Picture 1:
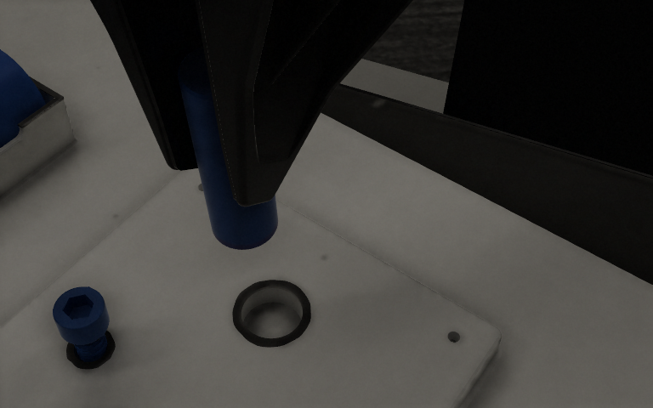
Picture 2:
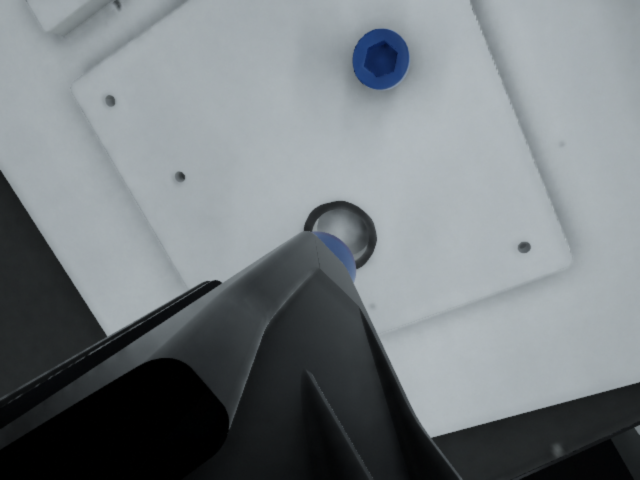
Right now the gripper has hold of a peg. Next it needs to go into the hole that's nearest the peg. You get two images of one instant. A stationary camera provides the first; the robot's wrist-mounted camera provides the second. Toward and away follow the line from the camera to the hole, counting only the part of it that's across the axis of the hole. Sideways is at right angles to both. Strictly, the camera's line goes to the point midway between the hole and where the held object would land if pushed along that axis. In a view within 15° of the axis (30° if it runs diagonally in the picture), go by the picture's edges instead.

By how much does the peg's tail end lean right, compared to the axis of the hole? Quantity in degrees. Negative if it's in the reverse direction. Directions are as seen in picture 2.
-3
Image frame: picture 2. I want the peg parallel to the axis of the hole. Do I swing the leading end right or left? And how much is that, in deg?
Left, 3 deg
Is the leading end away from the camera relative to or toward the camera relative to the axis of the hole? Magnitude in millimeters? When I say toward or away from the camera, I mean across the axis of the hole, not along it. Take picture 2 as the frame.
Toward, 5.6 mm
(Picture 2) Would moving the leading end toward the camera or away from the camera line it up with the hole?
Away
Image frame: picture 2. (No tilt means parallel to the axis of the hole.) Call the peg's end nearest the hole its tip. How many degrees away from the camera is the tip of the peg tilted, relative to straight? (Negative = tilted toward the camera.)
3°
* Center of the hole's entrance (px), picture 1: [271, 311]
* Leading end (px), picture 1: [245, 223]
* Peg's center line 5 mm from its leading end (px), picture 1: [242, 210]
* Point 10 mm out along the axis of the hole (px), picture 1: [271, 291]
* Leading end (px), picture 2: [318, 268]
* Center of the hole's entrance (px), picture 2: [339, 237]
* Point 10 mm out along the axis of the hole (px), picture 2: [334, 247]
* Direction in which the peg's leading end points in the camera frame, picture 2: [0.22, -0.23, 0.95]
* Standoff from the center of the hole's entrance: 39.9 mm
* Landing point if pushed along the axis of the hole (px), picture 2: [346, 219]
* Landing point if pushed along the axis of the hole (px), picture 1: [251, 314]
